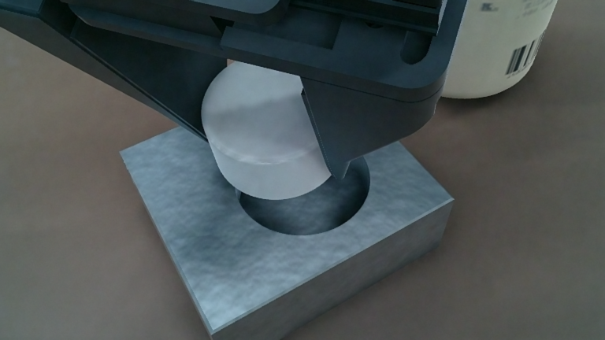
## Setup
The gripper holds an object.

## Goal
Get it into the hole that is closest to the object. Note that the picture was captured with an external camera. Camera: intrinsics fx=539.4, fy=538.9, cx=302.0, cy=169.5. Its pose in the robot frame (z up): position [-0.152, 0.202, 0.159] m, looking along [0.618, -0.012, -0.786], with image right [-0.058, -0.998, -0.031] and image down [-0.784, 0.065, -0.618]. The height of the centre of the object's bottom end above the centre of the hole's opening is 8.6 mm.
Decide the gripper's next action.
Swing the object's back end 3.4 degrees to the right and 7.5 degrees further from the camera, pivoting on its lower end. Move the object 6.0 mm to the right and 7.3 mm nearer to the camera. Then guide it straight in.
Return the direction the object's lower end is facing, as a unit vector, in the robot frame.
[0.13, -0.06, -0.99]
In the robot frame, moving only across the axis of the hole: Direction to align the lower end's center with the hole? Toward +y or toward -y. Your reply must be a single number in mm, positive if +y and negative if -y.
-6.1
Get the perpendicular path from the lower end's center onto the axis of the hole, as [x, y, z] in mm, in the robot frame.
[-7.2, -6.1, 0.0]
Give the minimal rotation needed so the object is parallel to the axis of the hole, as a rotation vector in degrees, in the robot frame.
[3, 8, 0]
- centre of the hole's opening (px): x=302, y=177
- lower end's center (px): x=279, y=142
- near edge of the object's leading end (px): x=283, y=199
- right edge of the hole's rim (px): x=369, y=172
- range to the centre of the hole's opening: 16.4 cm
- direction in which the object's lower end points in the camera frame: [0.08, 0.50, 0.86]
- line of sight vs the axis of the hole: 37.4 degrees
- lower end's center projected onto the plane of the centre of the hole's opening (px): x=281, y=160
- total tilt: 8.2 degrees
